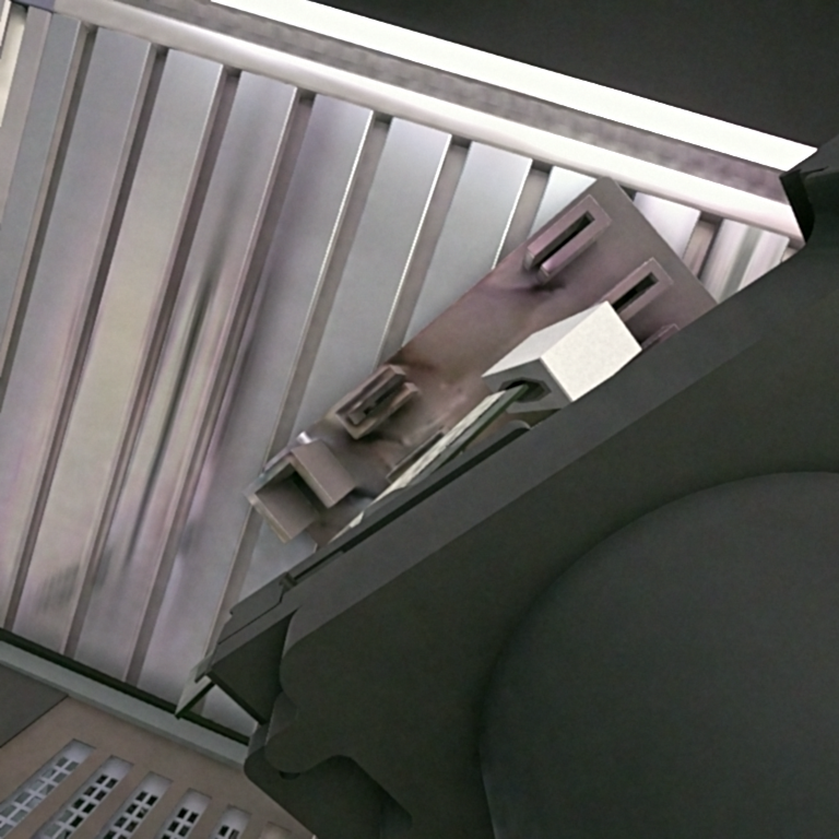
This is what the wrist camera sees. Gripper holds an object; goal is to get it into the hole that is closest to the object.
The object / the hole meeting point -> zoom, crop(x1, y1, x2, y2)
crop(360, 300, 580, 520)
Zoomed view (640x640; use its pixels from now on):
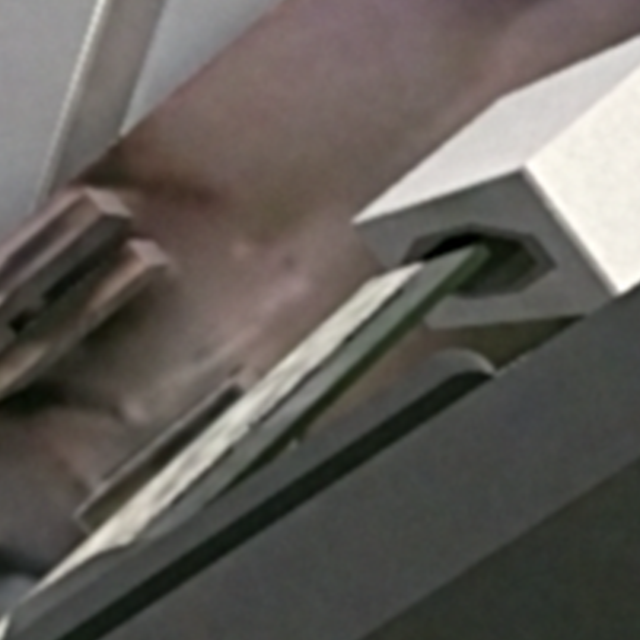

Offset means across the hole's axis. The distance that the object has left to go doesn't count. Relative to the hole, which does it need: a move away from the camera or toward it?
away

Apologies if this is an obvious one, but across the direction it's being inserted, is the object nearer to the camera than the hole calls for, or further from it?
nearer

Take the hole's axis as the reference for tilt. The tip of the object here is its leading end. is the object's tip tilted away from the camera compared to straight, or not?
yes

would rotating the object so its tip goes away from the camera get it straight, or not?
no

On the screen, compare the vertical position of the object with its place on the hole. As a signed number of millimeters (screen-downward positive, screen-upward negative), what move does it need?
+3.1 mm

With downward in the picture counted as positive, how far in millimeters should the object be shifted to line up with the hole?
+3.1 mm

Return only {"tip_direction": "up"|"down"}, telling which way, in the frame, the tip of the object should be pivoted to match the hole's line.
{"tip_direction": "down"}

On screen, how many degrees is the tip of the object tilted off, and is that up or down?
3°, up

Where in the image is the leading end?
[422, 270]

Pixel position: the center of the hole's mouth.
[467, 263]

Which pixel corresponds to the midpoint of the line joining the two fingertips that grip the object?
[78, 600]

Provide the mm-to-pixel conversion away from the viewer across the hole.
2.7

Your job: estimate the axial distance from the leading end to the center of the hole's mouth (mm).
10.3 mm

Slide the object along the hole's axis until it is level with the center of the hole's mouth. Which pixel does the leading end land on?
[483, 218]
